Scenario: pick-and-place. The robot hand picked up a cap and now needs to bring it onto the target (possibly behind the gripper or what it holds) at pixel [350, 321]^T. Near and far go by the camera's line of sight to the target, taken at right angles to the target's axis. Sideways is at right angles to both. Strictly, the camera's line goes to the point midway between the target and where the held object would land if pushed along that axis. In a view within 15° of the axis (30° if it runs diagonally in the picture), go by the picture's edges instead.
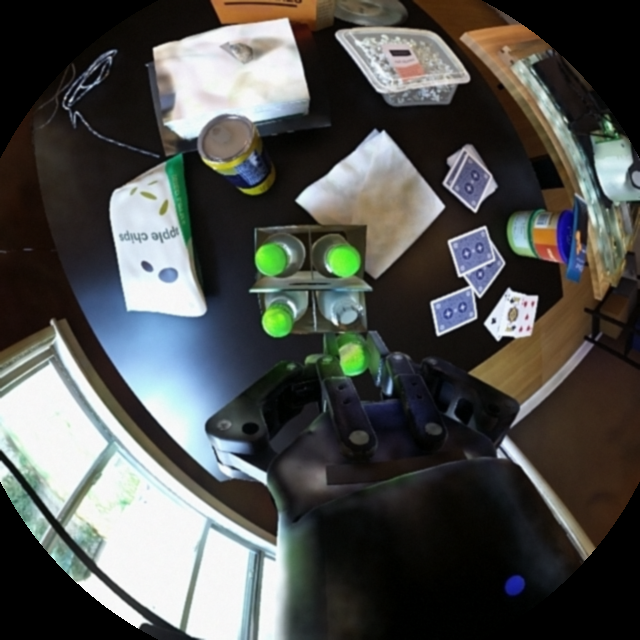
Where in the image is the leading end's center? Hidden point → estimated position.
(348, 348)

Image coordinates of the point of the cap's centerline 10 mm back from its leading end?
(351, 354)

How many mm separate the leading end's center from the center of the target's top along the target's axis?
31.8 mm

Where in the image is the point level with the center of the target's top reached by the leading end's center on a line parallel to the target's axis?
(342, 332)

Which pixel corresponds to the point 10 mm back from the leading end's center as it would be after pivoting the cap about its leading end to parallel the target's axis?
(350, 353)

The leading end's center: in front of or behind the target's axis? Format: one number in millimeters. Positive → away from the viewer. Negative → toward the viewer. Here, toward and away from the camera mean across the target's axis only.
6.1

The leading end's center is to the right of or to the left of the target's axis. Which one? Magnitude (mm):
10.2 mm left

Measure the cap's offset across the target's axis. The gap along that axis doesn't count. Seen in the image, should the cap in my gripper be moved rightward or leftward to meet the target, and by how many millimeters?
Rightward, 10.2 mm

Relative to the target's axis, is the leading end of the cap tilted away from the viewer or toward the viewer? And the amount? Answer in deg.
3° toward

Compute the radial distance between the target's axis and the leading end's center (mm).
11.9
